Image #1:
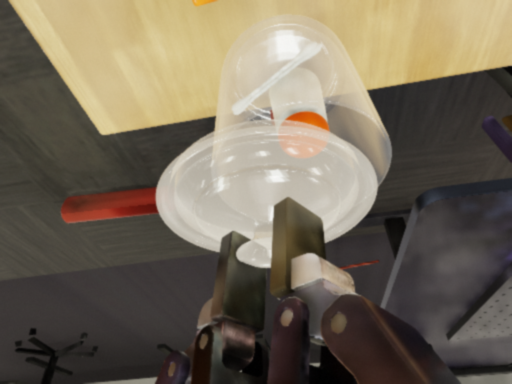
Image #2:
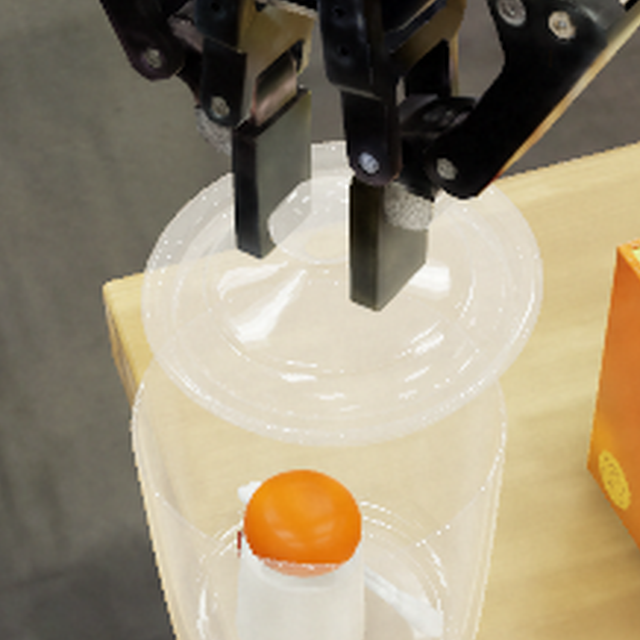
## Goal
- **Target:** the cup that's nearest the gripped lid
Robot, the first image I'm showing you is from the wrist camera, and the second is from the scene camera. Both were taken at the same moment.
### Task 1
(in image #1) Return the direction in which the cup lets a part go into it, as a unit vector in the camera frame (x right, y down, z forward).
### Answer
[-0.04, -0.77, 0.64]
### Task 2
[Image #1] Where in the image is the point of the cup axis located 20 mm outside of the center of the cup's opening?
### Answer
[305, 206]
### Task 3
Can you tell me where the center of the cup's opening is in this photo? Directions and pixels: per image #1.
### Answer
[300, 174]
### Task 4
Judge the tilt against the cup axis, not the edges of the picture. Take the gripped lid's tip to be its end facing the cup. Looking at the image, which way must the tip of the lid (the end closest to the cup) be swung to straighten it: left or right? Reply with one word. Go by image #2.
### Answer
left
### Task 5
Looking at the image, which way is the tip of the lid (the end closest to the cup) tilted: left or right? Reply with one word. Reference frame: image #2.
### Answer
right
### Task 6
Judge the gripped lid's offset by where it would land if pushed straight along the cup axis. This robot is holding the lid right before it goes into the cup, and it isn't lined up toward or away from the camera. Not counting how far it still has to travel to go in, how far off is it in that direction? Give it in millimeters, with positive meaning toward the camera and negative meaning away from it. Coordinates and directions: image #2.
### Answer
-19.8 mm
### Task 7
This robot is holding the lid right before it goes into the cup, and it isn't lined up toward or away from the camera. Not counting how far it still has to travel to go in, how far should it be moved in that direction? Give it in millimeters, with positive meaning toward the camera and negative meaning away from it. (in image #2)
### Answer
+19.8 mm
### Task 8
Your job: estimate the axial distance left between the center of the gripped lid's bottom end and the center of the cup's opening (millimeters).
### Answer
15.8 mm
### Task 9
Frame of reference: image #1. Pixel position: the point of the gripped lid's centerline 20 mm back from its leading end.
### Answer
[268, 226]
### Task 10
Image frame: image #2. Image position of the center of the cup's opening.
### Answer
[315, 415]
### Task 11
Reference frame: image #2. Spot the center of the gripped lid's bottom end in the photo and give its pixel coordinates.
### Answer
[339, 310]
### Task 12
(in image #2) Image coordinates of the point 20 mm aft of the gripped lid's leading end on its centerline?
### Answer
[333, 255]
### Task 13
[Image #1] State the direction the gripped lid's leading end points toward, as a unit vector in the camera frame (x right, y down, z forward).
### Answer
[-0.05, -0.81, 0.58]
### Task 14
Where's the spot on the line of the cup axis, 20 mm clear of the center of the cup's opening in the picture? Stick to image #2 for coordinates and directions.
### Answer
[313, 362]
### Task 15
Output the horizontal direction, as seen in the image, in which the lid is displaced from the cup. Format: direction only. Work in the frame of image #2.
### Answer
right
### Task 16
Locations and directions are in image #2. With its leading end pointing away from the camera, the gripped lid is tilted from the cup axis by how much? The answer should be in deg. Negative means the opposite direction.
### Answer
1
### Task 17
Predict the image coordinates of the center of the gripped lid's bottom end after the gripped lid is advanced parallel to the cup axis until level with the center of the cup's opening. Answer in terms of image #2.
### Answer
[340, 351]
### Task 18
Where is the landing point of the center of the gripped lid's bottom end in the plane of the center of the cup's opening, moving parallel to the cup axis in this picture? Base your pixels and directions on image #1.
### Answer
[263, 163]
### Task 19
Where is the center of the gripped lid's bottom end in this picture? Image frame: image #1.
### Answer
[265, 188]
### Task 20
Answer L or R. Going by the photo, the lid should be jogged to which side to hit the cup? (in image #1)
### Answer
R
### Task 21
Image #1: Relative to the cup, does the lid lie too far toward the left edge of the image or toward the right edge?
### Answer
It lies too far toward the left edge.
